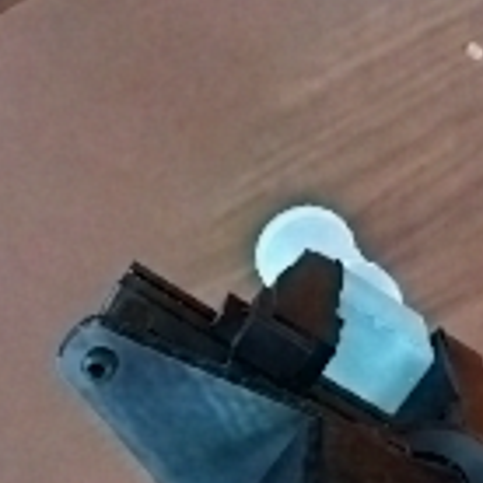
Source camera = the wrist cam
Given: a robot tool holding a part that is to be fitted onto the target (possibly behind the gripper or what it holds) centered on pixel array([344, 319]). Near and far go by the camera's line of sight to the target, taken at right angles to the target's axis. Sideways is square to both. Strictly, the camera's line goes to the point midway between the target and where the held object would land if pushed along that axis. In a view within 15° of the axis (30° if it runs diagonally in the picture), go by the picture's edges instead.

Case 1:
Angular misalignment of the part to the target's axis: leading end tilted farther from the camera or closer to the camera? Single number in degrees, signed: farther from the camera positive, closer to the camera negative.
8
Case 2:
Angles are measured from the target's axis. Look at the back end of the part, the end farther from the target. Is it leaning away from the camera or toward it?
Toward it
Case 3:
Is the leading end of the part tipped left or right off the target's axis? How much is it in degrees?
9° right
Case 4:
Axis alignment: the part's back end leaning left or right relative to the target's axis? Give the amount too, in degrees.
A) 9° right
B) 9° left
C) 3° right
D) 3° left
B
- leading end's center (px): [350, 331]
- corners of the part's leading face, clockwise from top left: [336, 259], [425, 317], [364, 398], [275, 344]
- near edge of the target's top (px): [314, 269]
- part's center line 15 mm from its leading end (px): [352, 356]
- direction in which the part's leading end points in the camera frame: [-0.01, -0.22, 0.98]
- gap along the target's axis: 6.4 mm
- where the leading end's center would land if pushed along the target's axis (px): [344, 320]
